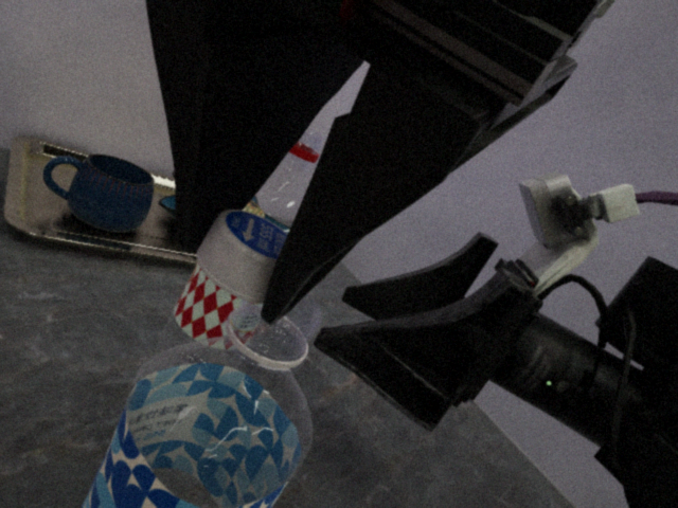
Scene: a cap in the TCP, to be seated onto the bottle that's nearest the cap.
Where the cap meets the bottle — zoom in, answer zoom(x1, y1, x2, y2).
zoom(70, 160, 340, 430)
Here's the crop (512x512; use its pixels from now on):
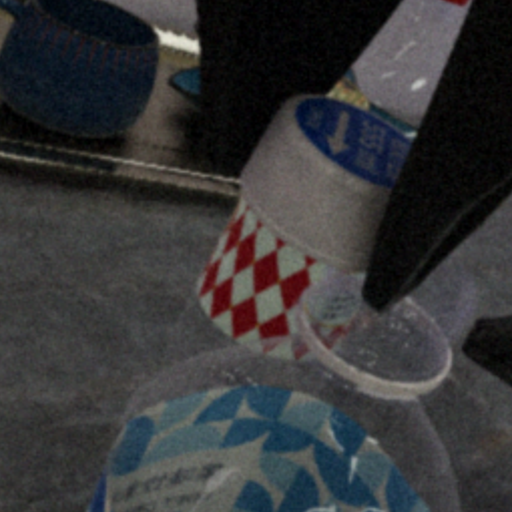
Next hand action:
Swing the cap's tail end 4 deg left and 2 deg away from the camera, pivoting on its lower end. Move the cap 17.5 mm right and 2.5 mm away from the camera. Then slide it straight on.
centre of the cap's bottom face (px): x=325, y=212
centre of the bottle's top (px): x=414, y=262
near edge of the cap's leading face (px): x=298, y=251
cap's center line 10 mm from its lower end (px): x=352, y=165
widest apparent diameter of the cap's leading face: 181 px
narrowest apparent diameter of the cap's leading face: 87 px
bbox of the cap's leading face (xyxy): [239, 157, 403, 273]
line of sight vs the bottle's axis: 64 deg
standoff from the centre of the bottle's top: 2.3 mm
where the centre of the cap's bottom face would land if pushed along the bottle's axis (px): x=320, y=223
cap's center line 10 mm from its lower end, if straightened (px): x=349, y=162
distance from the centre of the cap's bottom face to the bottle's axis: 17.7 mm
